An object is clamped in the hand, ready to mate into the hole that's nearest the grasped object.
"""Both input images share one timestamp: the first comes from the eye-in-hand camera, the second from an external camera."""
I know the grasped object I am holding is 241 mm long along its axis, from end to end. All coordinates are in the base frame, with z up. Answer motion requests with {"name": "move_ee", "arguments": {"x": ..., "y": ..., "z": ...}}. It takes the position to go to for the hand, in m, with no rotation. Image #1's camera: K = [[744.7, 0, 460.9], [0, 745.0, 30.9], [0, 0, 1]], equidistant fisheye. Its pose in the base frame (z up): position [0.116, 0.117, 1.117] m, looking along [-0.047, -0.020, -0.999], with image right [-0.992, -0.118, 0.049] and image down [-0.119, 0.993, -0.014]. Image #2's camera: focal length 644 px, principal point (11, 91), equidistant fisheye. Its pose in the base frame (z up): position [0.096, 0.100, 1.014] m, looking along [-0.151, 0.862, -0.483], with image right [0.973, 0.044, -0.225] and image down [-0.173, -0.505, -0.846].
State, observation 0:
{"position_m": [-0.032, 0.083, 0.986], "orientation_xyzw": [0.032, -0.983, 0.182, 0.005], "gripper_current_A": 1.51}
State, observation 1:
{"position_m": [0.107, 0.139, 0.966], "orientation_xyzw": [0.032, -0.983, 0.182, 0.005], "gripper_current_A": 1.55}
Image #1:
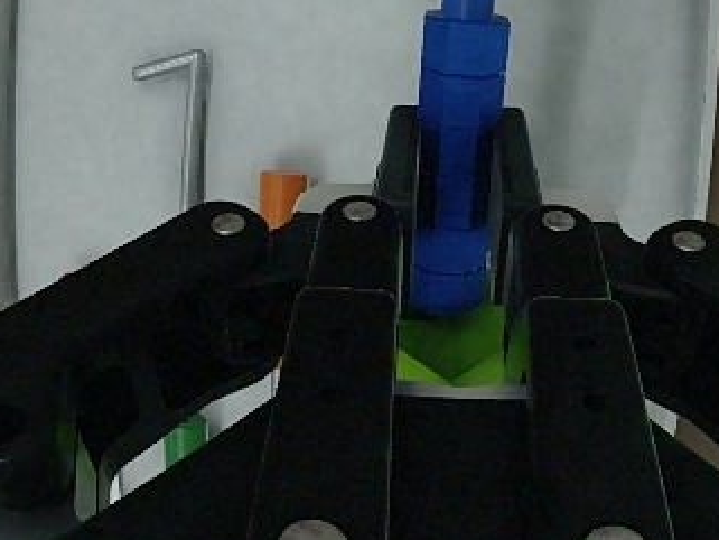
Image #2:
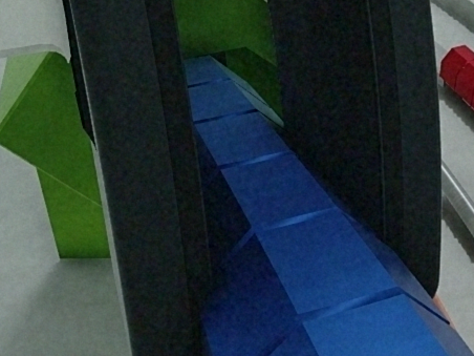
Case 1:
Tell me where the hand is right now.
[0.107, 0.139, 0.966]
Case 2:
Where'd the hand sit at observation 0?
[-0.032, 0.083, 0.986]
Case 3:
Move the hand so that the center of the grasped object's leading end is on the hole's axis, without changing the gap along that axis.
{"name": "move_ee", "arguments": {"x": 0.113, "y": 0.139, "z": 0.964}}
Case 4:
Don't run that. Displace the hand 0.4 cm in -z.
{"name": "move_ee", "arguments": {"x": 0.107, "y": 0.139, "z": 0.962}}
